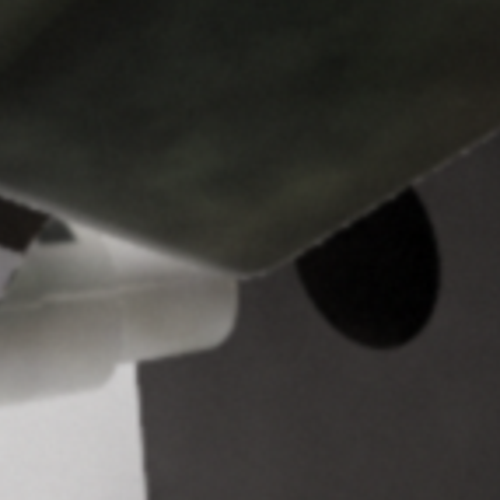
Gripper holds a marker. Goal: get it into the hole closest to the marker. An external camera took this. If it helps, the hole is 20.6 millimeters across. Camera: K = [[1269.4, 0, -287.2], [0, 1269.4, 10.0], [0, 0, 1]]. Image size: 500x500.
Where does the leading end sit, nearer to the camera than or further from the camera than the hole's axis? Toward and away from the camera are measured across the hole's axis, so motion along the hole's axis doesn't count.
further
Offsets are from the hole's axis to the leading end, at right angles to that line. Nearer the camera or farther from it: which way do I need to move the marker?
Nearer the camera.
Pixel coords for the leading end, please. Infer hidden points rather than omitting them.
(200, 279)
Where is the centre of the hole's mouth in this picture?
(358, 245)
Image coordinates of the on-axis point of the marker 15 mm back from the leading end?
(64, 296)
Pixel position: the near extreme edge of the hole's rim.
(435, 235)
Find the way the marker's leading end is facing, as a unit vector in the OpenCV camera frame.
[0.97, -0.05, 0.24]
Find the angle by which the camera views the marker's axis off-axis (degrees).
57°
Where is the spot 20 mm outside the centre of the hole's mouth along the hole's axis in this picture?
(187, 268)
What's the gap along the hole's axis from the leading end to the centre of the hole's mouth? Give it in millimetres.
17.8 mm
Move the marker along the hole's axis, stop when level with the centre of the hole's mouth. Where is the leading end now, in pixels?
(351, 259)
